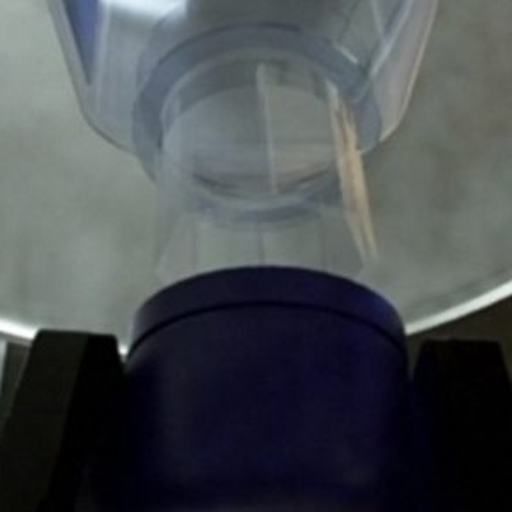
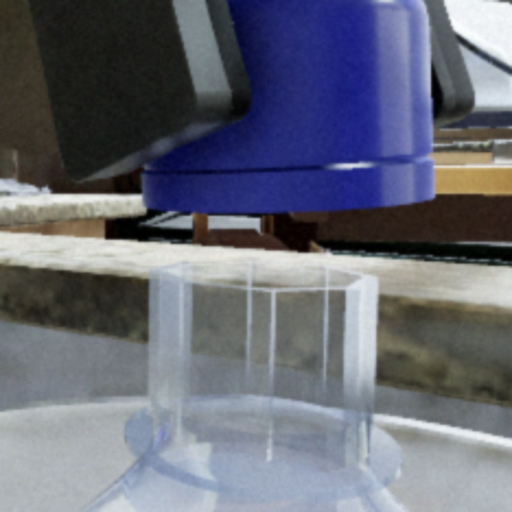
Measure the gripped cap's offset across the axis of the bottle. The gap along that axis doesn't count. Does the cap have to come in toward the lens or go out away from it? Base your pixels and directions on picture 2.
out

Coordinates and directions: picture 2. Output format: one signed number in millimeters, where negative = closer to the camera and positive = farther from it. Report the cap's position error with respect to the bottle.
-2.2

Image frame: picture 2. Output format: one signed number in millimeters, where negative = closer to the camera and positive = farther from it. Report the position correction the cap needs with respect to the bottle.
2.2

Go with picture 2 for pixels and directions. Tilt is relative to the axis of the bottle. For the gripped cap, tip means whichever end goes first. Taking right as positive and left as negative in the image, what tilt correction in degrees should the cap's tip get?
-3°

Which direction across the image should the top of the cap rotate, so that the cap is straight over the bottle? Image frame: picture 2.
Right

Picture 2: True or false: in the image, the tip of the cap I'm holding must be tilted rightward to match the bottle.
False

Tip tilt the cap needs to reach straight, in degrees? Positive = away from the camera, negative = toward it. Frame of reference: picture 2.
-2°

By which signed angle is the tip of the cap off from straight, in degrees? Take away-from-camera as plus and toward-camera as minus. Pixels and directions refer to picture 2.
+2°

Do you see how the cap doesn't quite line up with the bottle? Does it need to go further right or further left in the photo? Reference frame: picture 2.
It needs to go further left.

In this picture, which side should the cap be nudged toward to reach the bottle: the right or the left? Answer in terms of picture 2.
It should be nudged toward the left.
